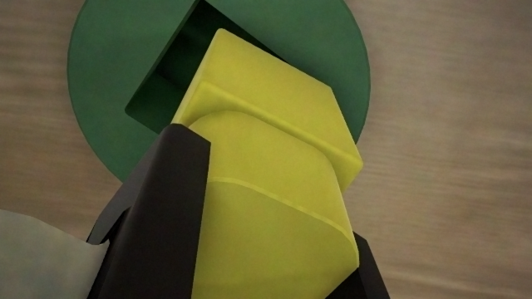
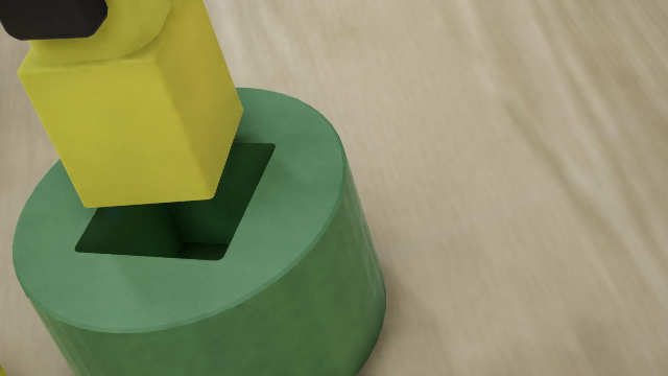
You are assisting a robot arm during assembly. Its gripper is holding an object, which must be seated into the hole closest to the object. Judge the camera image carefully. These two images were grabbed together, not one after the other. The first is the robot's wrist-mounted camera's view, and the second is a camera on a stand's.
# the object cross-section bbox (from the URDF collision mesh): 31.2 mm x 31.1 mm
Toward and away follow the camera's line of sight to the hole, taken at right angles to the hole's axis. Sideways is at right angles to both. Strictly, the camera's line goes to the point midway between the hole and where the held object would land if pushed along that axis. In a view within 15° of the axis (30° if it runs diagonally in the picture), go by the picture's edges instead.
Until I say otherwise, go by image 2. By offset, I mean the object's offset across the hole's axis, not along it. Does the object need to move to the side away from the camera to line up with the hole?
No

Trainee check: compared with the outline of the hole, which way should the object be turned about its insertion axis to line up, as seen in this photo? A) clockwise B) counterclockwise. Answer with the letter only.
A

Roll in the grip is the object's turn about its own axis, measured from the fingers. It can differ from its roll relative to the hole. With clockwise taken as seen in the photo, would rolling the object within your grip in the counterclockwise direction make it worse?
Yes

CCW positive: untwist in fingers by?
-7.9°

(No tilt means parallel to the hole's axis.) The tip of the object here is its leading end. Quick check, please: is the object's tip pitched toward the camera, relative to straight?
Yes

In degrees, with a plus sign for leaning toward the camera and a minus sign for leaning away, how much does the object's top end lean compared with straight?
-1.6°

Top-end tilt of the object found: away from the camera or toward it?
The top end is tilted 1.6° away from the camera.
